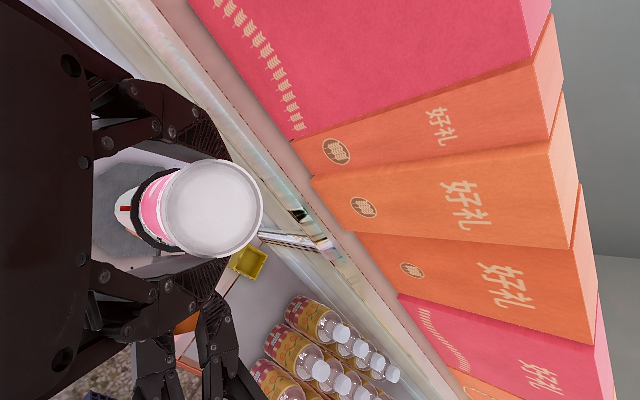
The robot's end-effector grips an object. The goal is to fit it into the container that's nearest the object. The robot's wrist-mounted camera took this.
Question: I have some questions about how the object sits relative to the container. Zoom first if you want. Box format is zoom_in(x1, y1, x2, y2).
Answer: zoom_in(80, 80, 250, 250)
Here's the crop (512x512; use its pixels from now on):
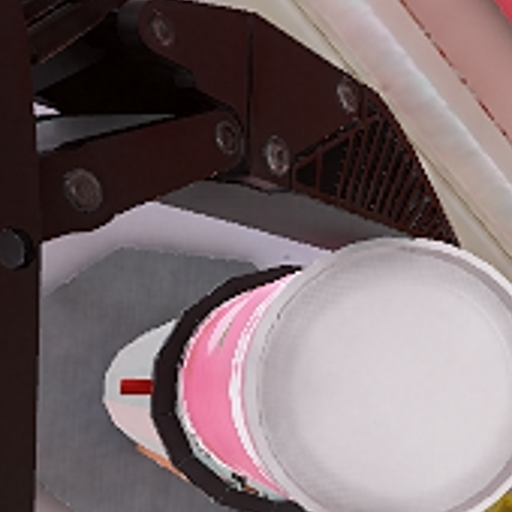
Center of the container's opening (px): [305, 392]
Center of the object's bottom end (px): [296, 383]
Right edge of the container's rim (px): [413, 391]
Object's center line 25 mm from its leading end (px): [316, 384]
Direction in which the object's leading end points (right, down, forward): [-0.63, 0.02, 0.77]
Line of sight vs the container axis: 13 degrees
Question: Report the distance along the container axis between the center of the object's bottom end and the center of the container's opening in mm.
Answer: Can't tell exactly from nearly end-on: roughly 0 to 16 mm. A look from the side would help.
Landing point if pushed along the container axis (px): [295, 383]
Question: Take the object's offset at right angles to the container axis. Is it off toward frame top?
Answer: Yes
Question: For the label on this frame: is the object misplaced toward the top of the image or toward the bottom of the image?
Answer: Top
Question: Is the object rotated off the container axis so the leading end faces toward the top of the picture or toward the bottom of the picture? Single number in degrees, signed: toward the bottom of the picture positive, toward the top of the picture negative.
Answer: 0
